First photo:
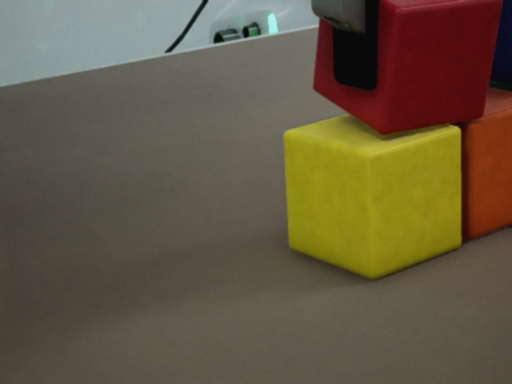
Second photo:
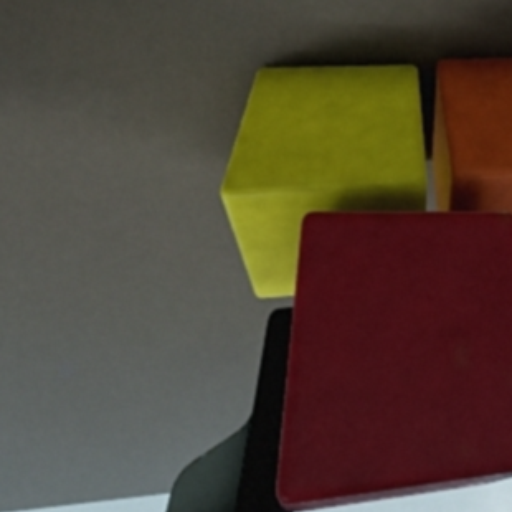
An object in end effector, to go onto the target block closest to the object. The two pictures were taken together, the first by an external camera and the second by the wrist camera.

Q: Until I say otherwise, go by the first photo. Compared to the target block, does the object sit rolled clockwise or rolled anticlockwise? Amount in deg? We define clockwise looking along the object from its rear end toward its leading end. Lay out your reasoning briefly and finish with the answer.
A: Across its leading end, its midline runs from (344, 113) to (445, 96)
Matched to the target block, that would run from (350, 116) to (439, 93)
So it's rolled about 9° clockwise
So: 9° clockwise
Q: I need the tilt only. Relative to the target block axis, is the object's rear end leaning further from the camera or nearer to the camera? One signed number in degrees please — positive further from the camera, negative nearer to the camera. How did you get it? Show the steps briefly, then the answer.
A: If it were straight, the object would be seen about 76° from end-on
It's seen about 68° from end-on
Its rear end leans 76 - 68 = 8° nearer to the camera, so its leading end points further from the camera
So: -8
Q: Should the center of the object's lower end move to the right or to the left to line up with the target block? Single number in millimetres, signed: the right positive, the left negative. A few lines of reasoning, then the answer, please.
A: Leading end at (396, 104), target block at (371, 128)
Gap along the axis ≈ 5.3 mm
Pushed straight on, it lands at (396, 117)
Its miss has a component of 25.7 px to the right
Scale that way ≈ 2.56 px/mm
Offset = 25.7 / 2.56 = 10.0 mm
So: -10.0
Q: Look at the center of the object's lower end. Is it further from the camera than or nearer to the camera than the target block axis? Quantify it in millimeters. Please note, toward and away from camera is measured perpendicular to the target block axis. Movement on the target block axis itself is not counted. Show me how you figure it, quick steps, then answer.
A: The first photo: leading end at (396, 104), target block at (371, 128)
The second photo: leading end at (399, 251), target block at (334, 246)
Let g be the gap along the axis, d the offset away from the first photo's camera, and s the offset to the right in the first photo
s ≈ 10.0 mm
In the first photo it looks 9.0 mm out along the axis: 0.96 g + 0.26 d = 9.0
In the second photo it looks 1.1 mm out along the axis: 0.83 g - 0.44 d + 0.33 s = 1.1
Solving: g = 5.3 mm, d = 15.0 mm
So: 15.0 mm further
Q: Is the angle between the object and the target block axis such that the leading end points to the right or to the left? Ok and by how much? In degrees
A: 8° left
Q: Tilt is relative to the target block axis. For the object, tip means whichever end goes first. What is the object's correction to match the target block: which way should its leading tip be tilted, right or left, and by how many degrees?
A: Right, 8 degrees
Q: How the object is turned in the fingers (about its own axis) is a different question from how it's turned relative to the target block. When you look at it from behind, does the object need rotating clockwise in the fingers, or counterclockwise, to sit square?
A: counterclockwise
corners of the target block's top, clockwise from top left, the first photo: (281, 130), (373, 106), (462, 126), (369, 154)
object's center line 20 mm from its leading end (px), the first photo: (402, 57)
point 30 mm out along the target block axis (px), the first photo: (369, 52)
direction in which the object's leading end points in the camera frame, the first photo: [-0.07, 0.89, 0.44]
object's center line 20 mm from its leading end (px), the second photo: (402, 333)
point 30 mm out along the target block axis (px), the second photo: (324, 363)
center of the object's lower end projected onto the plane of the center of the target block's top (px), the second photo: (399, 233)
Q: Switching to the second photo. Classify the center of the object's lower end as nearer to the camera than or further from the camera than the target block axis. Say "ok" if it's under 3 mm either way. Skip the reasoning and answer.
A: nearer
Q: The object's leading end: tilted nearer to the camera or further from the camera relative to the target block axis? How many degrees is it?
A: 11° nearer
